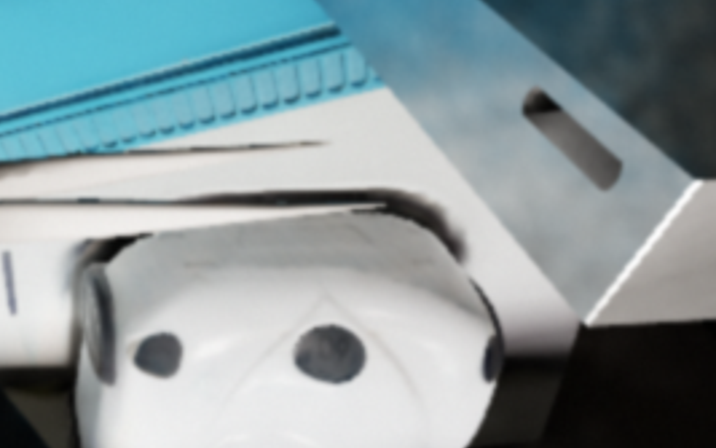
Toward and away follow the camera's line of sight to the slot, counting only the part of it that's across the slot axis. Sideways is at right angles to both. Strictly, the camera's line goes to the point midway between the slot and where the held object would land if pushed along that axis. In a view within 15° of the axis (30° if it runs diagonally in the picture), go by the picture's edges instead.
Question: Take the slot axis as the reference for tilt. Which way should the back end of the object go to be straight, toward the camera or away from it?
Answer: Away from the camera, by 2°.
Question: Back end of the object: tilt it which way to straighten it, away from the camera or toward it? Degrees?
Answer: Away from the camera, 2°
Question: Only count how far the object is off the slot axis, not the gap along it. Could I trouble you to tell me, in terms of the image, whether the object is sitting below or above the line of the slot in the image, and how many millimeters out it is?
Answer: Below, 2 mm
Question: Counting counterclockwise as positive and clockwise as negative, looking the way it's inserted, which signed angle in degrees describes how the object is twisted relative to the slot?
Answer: 9°
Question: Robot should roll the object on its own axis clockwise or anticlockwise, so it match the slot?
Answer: clockwise
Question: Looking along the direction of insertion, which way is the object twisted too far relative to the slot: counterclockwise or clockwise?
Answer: counterclockwise
